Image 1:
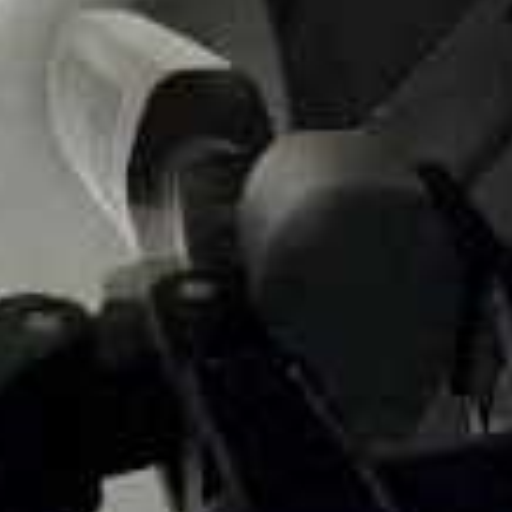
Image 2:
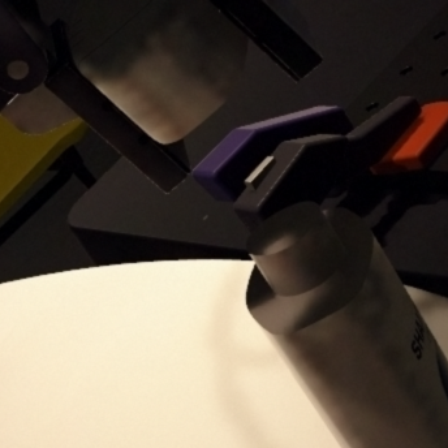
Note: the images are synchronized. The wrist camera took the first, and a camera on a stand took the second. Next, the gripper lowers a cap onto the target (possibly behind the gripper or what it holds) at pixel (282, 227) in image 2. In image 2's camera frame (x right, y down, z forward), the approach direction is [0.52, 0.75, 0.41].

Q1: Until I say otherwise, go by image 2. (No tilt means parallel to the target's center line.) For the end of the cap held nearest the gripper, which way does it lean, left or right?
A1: left
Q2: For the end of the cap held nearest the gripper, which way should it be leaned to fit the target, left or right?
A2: right
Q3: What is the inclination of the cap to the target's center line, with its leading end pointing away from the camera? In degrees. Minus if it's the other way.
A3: +5
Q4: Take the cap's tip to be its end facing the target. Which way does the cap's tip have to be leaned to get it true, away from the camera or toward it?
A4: Toward
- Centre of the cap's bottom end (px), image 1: (323, 269)
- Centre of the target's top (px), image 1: (223, 197)
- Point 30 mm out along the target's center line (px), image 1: (281, 249)
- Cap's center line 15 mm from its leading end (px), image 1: (343, 320)
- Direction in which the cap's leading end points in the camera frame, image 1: [-0.01, -0.29, 0.96]
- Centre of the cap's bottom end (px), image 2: (191, 66)
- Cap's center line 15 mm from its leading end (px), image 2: (141, 20)
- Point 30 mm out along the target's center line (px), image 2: (211, 118)
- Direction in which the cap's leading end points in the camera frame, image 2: [0.67, 0.57, 0.47]
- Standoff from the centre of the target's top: 42 mm
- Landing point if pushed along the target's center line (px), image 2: (291, 221)
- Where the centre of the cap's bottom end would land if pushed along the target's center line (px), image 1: (234, 193)
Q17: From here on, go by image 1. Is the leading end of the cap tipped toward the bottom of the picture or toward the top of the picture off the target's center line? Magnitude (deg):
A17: 8° up
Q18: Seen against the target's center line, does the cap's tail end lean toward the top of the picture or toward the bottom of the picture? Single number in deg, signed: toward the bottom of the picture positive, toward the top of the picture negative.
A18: +8
